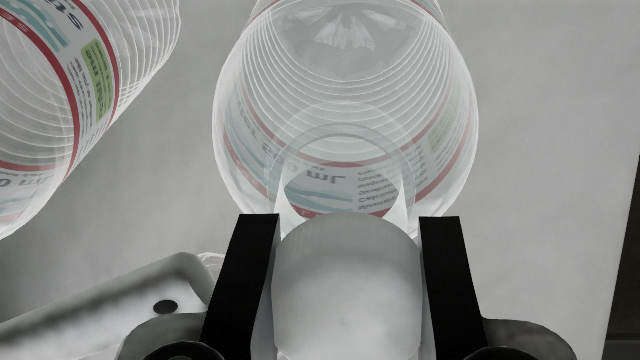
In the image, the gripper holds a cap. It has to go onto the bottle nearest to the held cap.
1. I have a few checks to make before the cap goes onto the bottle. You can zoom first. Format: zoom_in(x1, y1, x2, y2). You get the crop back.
zoom_in(160, 30, 490, 360)
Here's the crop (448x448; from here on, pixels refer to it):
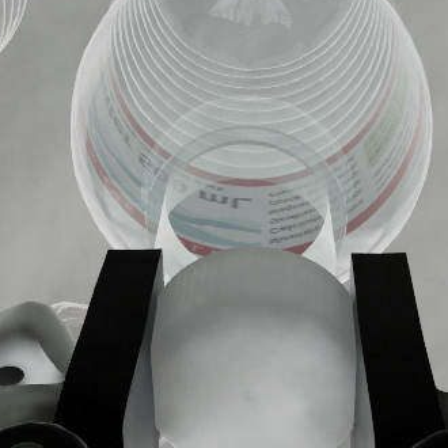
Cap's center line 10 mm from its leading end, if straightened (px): (254, 384)
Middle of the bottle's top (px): (245, 223)

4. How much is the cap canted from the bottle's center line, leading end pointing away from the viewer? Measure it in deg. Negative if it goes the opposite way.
-2.3

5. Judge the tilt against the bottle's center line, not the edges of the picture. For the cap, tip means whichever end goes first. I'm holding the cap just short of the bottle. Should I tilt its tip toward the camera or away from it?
Away from the camera.
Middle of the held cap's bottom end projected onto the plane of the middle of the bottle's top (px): (255, 274)
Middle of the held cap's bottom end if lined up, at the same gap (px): (244, 283)
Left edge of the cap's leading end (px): (148, 335)
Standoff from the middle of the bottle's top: 16.8 mm
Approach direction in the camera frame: [0.04, -0.43, 0.90]
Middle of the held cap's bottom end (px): (254, 338)
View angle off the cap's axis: 35.4°

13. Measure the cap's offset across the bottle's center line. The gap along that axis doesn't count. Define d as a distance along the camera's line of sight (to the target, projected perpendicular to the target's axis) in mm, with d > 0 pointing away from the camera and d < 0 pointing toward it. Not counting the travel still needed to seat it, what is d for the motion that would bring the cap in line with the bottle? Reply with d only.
-8.2

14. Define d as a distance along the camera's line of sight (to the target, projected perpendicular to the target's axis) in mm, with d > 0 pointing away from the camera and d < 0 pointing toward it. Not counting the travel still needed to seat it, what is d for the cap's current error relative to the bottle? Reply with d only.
8.2
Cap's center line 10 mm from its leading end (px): (253, 387)
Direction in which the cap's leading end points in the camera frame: [0.05, -0.46, 0.88]
